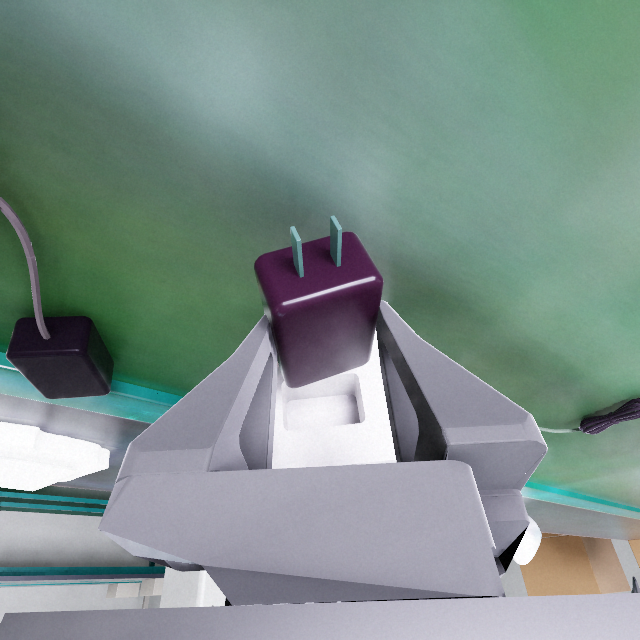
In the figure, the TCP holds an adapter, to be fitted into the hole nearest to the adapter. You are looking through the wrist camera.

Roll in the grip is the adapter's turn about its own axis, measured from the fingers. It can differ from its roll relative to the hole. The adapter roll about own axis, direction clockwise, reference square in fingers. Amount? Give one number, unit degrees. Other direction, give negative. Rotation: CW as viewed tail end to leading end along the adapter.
-18.3

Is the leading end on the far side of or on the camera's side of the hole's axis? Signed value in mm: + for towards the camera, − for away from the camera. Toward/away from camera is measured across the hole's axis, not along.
-10.5

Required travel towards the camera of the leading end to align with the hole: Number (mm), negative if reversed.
10.5

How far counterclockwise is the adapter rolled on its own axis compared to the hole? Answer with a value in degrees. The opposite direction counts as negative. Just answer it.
14.5

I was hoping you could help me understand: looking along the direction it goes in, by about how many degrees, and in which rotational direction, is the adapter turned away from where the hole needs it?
14.5° counterclockwise

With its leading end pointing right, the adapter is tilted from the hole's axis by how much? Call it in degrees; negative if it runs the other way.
-0.5

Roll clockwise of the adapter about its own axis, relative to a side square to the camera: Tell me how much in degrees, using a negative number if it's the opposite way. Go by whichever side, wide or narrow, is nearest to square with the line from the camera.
-18.4
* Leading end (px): (320, 354)
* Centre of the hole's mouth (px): (322, 400)
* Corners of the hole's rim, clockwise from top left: (281, 380), (358, 372), (366, 422), (283, 431)
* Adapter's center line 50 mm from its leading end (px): (318, 284)
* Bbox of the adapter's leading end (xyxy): [274, 321, 368, 391]
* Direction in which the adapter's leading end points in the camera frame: [0.02, 0.56, 0.83]
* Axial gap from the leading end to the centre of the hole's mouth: 27.4 mm
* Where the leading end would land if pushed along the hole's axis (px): (322, 381)
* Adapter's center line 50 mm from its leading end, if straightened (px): (316, 284)
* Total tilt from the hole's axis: 0.6°
